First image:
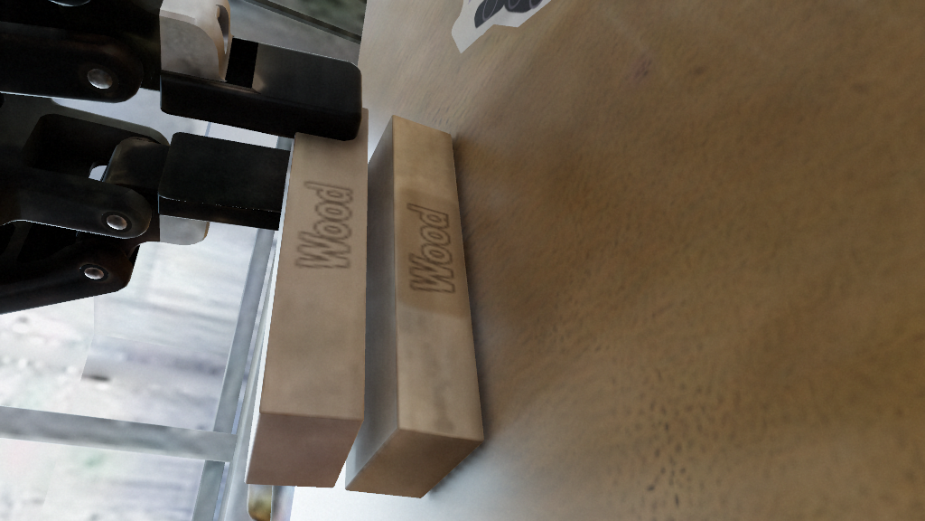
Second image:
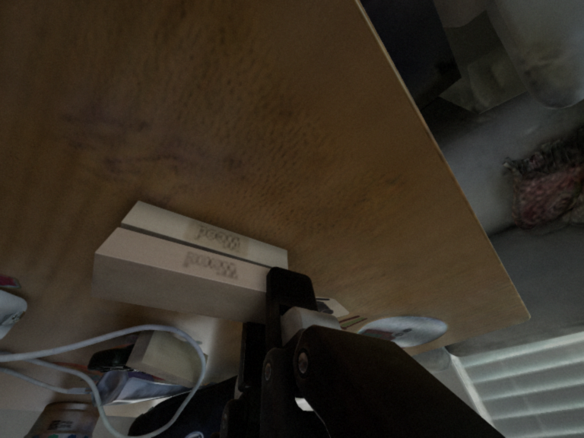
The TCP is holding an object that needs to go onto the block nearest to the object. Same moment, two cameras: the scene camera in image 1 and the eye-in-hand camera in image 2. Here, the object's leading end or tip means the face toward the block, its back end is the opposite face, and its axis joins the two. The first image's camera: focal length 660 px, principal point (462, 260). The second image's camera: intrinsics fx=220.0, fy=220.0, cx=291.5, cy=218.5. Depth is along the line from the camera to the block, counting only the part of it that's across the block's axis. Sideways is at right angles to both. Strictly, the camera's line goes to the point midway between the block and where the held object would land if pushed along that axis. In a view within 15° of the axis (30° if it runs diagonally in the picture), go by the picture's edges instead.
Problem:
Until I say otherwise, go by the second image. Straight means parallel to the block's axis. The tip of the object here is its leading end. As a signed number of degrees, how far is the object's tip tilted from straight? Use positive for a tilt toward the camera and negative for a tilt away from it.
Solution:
-8°
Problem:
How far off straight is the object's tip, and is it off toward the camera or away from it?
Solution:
8°, away from the camera
